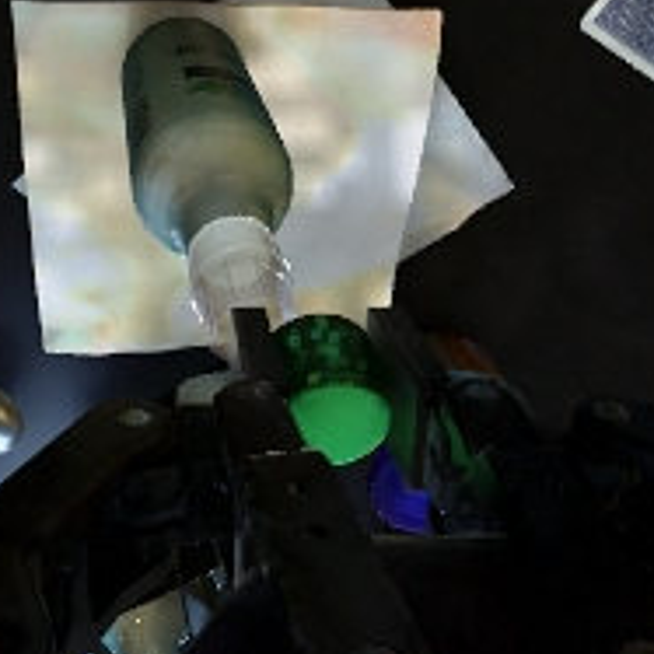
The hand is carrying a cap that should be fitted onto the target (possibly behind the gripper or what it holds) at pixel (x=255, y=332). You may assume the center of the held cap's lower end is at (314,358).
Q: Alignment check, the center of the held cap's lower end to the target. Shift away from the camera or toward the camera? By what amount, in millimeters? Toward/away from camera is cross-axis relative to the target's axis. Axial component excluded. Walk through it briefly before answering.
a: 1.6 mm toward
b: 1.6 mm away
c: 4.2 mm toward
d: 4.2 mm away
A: Leading end at (314,358), target at (255,332)
Gap along the axis ≈ 8.7 mm
Pushed straight on, it lands at (304,332)
Its miss has a component of 14.1 px away from the camera
Scale that way ≈ 3.37 px/mm
Offset = 14.1 / 3.37 = 4.2 mm
Answer: c
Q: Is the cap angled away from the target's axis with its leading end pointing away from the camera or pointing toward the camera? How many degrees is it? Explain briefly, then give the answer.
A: Leading end at (314,358)
10 mm back along its center line: (323,390)
If it were straight, that would be at (326,391)
The difference has a component of 0.9 px toward the camera
At about 3.45 px/mm, that's 0.9 / 3.45 = 0.3 mm
Its back end leans asin(0.3 / 10) = 2° that way, so its leading end points away from the camera
Answer: 2° away
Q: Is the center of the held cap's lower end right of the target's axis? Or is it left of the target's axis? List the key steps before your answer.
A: Leading end at (314,358), target at (255,332)
Gap along the axis ≈ 8.7 mm
Pushed straight on, it lands at (304,332)
Its miss has a component of 47.6 px right
Scale that way ≈ 4.48 px/mm
Offset = 47.6 / 4.48 = 10.6 mm
Answer: Right
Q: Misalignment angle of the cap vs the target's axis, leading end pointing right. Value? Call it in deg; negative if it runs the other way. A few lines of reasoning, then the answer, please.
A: Leading end at (314,358)
10 mm back along its center line: (323,390)
If it were straight, that would be at (326,391)
The difference has a component of 2.7 px left
At about 4.9 px/mm, that's 2.7 / 4.9 = 0.6 mm
Its back end leans asin(0.6 / 10) = 3° that way, so its leading end points right
Answer: 3
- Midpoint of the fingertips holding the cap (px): (313,347)
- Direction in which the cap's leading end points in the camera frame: [-0.06, -0.53, 0.85]
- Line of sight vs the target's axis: 41°
